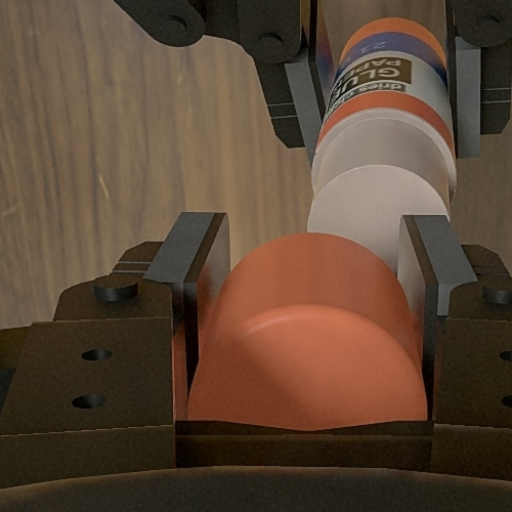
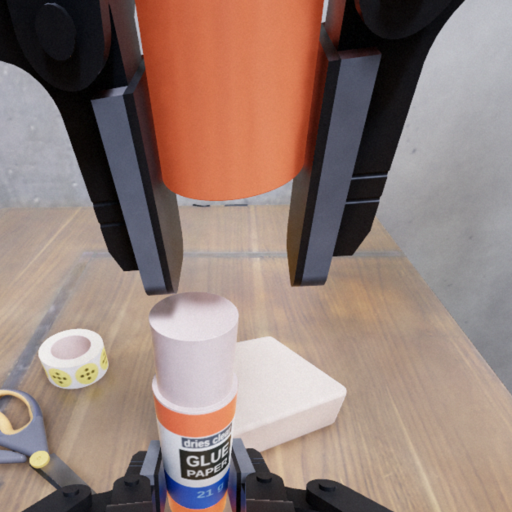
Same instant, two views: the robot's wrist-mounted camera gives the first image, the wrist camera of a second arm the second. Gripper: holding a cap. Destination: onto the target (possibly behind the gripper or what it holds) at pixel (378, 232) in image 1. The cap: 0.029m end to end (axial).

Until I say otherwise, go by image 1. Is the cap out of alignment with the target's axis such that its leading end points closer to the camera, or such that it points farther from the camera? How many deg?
Farther, 9 degrees
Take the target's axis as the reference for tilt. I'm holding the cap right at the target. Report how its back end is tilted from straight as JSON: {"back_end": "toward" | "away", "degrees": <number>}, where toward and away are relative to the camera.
{"back_end": "toward", "degrees": 9}
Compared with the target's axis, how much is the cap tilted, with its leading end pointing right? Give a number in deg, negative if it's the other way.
-3
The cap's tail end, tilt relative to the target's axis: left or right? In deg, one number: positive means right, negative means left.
3
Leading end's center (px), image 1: (312, 327)
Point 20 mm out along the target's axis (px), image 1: (374, 288)
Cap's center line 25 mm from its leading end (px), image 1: (308, 406)
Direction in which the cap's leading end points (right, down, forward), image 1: [-0.05, -0.33, 0.94]
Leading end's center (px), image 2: (231, 166)
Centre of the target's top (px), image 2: (193, 313)
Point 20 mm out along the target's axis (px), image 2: (191, 233)
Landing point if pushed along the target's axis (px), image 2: (223, 314)
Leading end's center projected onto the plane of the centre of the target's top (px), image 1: (331, 230)
